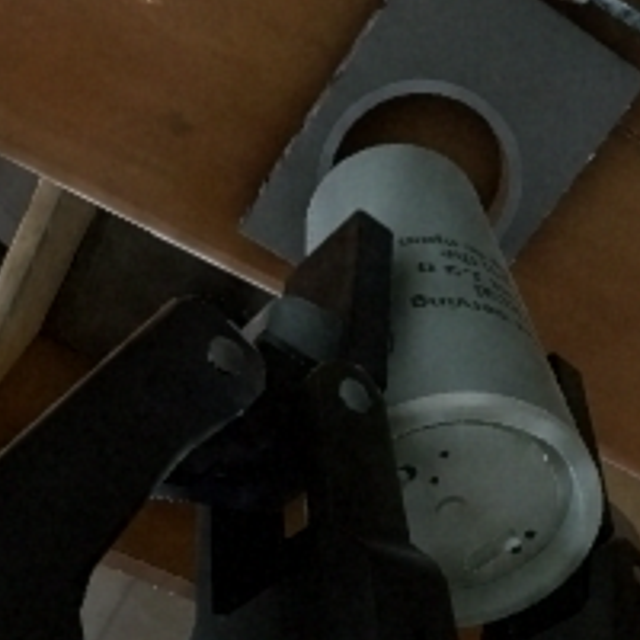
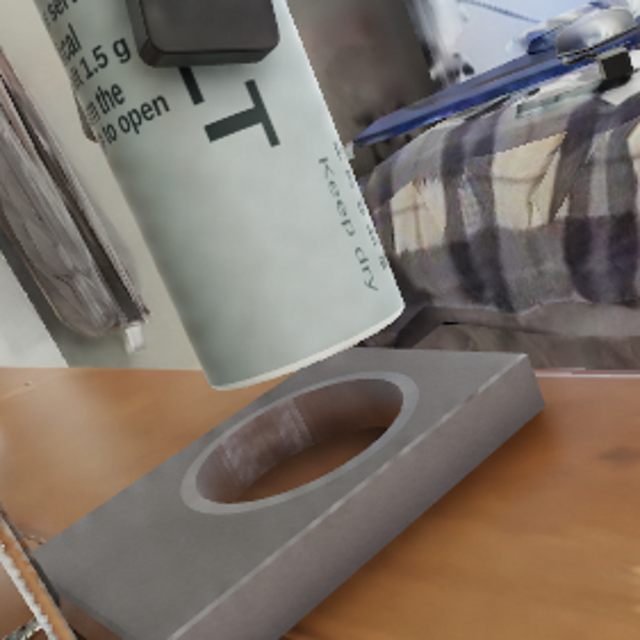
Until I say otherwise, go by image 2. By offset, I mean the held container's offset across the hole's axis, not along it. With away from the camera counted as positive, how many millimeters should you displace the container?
-1.7 mm
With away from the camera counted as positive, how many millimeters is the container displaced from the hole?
1.7 mm
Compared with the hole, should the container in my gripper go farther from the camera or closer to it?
It should go closer to the camera.
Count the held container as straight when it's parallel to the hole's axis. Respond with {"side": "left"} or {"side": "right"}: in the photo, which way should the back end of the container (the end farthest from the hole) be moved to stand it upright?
{"side": "left"}
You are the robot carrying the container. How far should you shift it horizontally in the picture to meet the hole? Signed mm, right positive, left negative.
-9.3 mm
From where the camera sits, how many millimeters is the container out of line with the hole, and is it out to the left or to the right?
9.3 mm, to the right
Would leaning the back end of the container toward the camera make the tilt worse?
No
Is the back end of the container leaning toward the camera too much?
No
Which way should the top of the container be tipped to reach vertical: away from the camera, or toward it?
toward
